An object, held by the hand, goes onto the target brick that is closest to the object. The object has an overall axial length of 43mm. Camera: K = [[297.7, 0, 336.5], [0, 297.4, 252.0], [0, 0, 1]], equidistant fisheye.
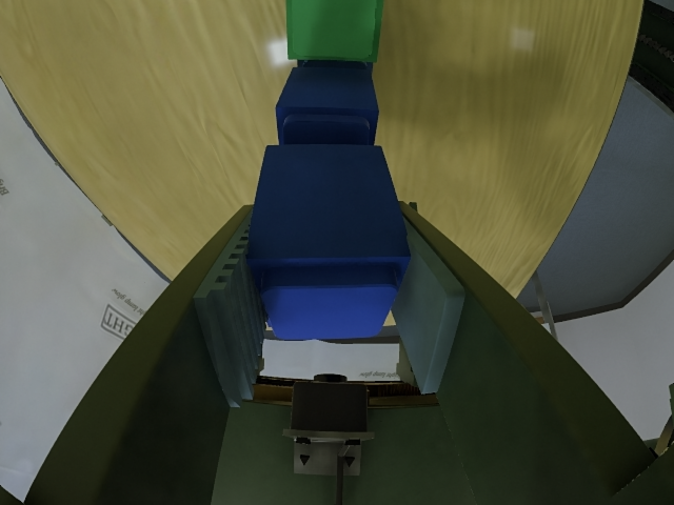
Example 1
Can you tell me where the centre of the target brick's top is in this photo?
[325, 157]
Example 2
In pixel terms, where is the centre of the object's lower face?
[323, 187]
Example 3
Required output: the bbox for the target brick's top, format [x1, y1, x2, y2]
[280, 120, 371, 189]
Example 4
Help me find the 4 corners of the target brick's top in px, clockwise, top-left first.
[280, 120], [371, 124], [362, 189], [286, 186]
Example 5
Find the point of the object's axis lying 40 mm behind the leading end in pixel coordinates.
[328, 305]
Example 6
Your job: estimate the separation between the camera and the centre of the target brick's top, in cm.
9.8 cm
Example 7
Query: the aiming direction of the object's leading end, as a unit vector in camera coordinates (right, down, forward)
[-0.06, -0.79, 0.60]
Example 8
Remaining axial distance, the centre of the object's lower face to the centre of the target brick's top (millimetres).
11 mm
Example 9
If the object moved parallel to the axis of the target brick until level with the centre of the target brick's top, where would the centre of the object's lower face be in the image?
[324, 166]
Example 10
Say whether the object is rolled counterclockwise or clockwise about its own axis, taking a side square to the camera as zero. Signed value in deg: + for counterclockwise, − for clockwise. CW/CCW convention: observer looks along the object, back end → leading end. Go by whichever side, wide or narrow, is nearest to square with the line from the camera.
-3
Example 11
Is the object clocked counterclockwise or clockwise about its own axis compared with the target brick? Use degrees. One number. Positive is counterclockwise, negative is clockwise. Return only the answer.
-1
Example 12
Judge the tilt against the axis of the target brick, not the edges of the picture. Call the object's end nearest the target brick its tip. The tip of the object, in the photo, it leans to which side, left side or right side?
left
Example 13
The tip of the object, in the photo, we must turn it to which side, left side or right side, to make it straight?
right
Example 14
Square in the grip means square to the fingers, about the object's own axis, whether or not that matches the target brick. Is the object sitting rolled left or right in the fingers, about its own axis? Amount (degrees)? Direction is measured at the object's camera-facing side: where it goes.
right, 1°
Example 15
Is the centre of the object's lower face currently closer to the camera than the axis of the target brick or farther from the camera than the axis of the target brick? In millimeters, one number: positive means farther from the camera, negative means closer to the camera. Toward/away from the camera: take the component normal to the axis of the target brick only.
4
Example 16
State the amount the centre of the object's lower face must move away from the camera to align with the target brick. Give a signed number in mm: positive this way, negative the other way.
-4
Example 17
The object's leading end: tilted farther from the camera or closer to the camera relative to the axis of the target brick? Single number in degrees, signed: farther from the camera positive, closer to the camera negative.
2
